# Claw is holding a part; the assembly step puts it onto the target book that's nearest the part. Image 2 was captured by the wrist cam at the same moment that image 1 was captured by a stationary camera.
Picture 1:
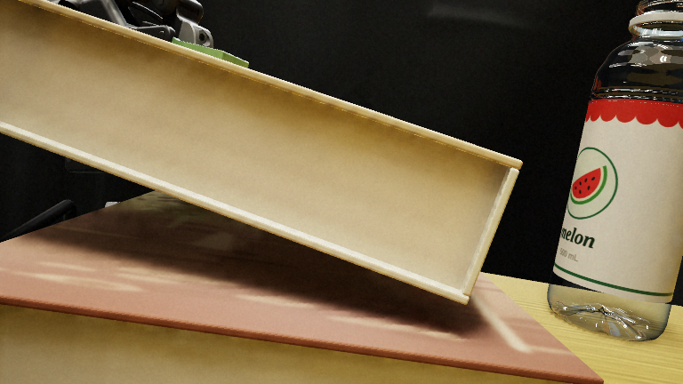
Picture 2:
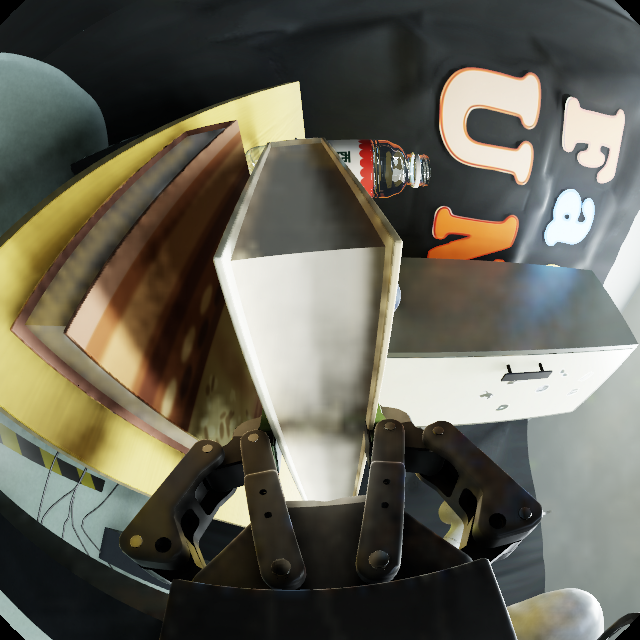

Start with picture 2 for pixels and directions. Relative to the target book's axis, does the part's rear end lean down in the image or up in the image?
up
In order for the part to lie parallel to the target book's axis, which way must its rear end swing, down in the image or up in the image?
down
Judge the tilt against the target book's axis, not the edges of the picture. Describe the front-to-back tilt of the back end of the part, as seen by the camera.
Leaning away from the camera
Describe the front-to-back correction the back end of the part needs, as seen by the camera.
Leaning toward the camera
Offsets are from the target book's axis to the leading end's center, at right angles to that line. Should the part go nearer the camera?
No
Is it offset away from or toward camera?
Toward
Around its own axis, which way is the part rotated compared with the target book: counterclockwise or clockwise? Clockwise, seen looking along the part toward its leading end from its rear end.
clockwise
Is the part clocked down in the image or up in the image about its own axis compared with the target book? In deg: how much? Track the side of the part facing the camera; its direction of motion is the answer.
up, 10°
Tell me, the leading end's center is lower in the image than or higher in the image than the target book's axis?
lower
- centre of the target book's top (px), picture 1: (294, 225)
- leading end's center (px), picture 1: (286, 171)
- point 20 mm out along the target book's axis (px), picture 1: (300, 186)
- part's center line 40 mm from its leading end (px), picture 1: (310, 97)
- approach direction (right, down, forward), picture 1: [-0.16, 0.98, 0.11]
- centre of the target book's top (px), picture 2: (254, 345)
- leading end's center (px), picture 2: (284, 349)
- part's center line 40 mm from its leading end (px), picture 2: (343, 343)
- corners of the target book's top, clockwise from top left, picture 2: (237, 118), (295, 346), (278, 486), (64, 333)
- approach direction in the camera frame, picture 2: [-0.99, 0.00, 0.11]
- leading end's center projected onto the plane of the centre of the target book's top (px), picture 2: (248, 348)
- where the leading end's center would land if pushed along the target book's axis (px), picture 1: (279, 219)
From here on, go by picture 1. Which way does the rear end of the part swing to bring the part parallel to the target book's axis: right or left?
left
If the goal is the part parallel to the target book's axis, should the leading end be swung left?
no
